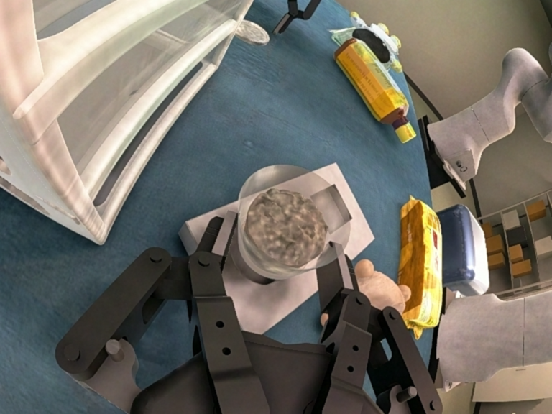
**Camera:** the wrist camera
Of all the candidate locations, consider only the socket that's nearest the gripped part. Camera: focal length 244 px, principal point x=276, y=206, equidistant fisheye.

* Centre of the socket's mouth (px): x=265, y=246
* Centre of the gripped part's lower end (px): x=275, y=243
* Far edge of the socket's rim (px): x=293, y=235
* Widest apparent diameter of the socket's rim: 75 px
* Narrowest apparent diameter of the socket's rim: 65 px
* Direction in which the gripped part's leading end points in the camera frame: [-0.28, 0.52, 0.80]
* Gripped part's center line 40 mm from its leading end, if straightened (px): x=315, y=227
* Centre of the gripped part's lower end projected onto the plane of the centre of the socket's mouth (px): x=265, y=247
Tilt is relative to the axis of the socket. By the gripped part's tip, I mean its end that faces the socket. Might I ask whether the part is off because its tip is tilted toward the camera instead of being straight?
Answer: No
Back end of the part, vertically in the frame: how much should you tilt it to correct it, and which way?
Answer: 15.7°, down
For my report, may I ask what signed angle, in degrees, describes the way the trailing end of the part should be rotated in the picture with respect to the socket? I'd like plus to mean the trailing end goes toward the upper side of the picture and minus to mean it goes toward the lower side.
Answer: -15.7°
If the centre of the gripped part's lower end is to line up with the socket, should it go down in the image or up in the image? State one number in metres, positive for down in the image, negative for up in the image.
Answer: -0.0003
